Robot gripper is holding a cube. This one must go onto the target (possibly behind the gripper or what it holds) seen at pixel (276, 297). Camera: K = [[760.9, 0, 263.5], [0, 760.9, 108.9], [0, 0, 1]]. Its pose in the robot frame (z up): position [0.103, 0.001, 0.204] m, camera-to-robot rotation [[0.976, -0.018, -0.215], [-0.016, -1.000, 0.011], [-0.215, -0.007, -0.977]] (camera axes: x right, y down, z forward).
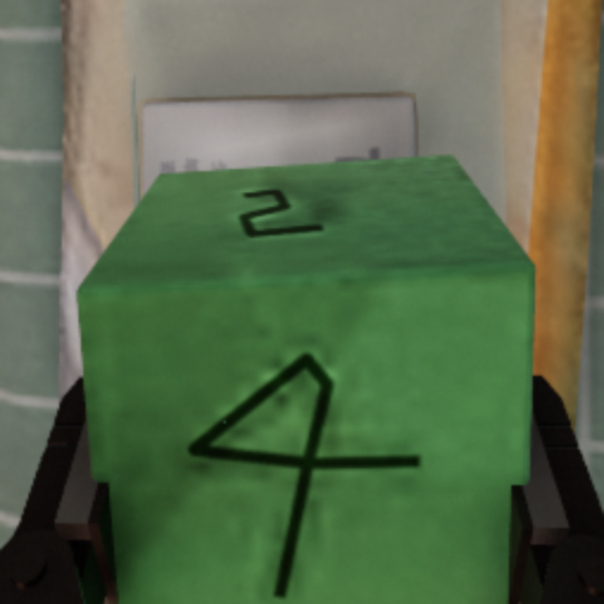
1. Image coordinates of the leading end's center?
(307, 311)

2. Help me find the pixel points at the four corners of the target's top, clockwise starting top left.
(124, 86), (428, 74), (442, 528), (135, 502)

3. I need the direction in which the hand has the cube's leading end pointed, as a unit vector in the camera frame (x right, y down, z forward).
[0.06, -0.19, 0.98]

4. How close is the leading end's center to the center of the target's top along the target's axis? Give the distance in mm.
15 mm

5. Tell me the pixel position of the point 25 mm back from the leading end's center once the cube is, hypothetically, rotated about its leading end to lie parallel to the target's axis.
(287, 342)

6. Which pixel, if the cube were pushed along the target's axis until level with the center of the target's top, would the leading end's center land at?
(316, 296)

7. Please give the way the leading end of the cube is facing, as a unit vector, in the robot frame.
[-0.15, 0.20, -0.97]

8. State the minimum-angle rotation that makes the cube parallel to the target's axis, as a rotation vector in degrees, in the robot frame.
[-12, -9, 0]

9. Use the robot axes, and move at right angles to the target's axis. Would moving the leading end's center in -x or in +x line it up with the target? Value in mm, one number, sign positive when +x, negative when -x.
-11

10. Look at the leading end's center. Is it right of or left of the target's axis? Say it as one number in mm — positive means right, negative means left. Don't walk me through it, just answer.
+11

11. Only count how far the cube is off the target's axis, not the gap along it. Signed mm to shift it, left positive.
11 mm

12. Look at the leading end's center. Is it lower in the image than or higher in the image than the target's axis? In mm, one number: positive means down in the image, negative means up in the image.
-1

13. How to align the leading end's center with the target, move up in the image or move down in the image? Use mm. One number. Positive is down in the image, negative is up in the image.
+1

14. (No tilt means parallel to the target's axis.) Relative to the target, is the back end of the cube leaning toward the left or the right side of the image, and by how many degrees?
Toward the right side, 9 degrees

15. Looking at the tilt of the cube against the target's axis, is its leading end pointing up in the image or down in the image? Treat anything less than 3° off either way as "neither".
up
